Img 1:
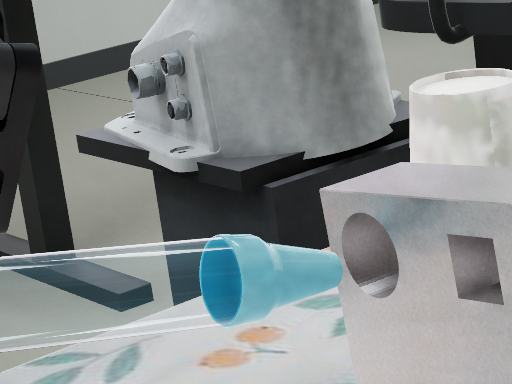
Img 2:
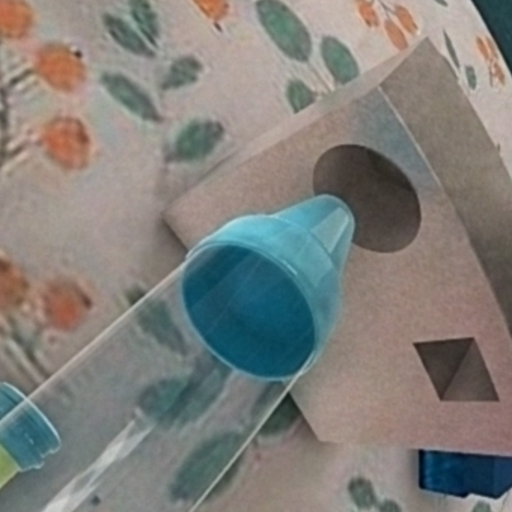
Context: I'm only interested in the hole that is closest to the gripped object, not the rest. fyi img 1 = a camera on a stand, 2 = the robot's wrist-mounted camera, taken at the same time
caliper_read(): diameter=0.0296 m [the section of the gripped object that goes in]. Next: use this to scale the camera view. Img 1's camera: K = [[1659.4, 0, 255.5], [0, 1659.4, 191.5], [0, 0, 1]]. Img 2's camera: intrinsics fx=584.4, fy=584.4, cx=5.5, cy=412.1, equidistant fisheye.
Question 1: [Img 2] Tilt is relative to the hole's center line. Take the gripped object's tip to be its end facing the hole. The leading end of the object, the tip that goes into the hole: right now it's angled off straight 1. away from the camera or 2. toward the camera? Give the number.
1

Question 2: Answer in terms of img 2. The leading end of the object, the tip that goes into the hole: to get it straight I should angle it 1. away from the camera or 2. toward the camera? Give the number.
2
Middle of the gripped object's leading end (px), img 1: (334, 269)
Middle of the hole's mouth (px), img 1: (369, 255)
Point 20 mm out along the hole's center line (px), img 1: (325, 271)
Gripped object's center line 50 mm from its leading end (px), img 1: (209, 282)
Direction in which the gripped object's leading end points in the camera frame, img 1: [0.87, -0.07, 0.50]
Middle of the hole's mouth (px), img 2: (365, 200)
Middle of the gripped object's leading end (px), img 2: (331, 217)
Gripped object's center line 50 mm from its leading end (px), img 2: (234, 326)
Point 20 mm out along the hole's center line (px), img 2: (330, 242)
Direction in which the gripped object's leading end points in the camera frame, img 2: [0.71, -0.61, 0.36]
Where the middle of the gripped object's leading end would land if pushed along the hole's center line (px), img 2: (354, 191)
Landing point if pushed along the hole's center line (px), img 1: (364, 258)

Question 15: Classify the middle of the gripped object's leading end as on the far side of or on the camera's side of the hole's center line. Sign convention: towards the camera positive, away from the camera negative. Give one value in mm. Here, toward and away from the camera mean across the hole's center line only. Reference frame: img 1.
-3.5

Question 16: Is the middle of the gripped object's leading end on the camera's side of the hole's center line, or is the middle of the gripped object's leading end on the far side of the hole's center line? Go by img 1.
Far side
